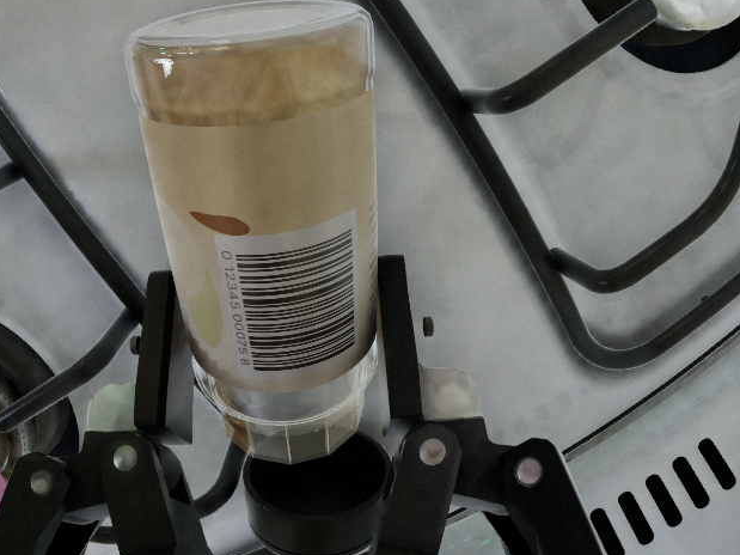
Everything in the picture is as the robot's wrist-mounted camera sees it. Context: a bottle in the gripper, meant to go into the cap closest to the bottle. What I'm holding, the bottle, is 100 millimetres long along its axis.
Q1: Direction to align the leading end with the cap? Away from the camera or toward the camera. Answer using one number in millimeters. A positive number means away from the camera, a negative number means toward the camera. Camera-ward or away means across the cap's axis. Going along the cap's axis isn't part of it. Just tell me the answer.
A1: 2
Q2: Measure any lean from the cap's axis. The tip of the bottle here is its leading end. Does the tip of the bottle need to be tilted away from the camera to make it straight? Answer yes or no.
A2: no
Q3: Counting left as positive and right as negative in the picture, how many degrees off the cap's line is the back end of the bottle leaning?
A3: 2°
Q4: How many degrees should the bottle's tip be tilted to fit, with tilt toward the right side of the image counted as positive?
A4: -2°
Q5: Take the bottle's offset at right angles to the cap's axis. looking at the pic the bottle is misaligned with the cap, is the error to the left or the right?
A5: to the left
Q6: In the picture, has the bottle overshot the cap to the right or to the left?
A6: It has overshot to the left.
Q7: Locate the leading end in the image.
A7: [291, 407]
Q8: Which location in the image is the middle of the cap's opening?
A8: [317, 467]
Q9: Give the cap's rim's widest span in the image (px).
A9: 137 px
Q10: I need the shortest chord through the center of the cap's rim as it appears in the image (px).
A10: 89 px
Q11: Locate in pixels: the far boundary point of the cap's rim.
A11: [315, 426]
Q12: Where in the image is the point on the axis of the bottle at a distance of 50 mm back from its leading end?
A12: [273, 249]
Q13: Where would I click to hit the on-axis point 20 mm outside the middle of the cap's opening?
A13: [316, 413]
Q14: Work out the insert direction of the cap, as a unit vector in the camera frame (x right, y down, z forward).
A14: [0.06, 0.96, 0.29]
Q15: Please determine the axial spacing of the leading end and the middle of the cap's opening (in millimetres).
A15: 24 mm
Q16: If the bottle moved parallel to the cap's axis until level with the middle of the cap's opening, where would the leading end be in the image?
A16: [295, 473]
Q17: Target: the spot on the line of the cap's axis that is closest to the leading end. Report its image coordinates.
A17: [316, 401]
